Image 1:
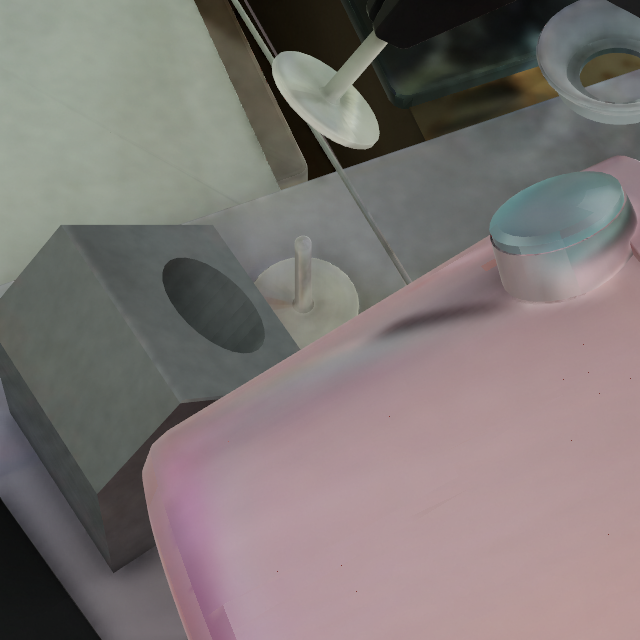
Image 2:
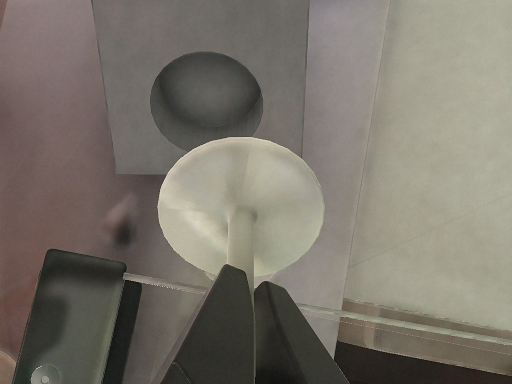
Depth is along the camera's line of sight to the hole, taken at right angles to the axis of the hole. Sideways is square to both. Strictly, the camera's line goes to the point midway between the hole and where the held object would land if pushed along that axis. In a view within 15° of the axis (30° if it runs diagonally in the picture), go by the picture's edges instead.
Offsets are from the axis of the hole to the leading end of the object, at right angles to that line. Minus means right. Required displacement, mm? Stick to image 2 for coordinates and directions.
11 mm
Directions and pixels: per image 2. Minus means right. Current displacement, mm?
-11 mm
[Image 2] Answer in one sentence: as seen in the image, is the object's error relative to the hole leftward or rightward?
Its error is rightward.
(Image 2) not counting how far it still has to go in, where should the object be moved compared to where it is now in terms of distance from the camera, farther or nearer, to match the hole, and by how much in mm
farther, 9 mm
